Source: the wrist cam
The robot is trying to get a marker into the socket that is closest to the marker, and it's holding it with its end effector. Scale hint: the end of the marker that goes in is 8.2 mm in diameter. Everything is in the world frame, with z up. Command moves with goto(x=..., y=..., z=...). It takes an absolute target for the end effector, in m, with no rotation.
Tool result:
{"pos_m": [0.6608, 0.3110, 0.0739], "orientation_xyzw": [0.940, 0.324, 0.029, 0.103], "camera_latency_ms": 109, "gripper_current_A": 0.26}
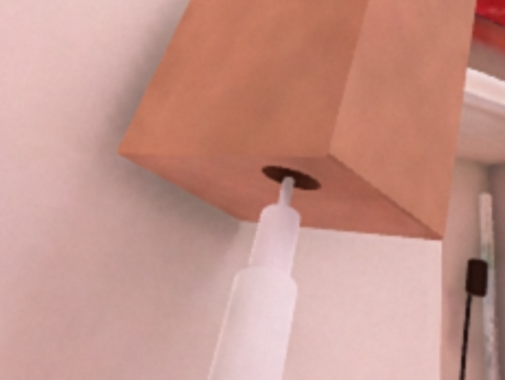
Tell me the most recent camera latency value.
109 ms
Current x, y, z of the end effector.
[0.6608, 0.3110, 0.0739]
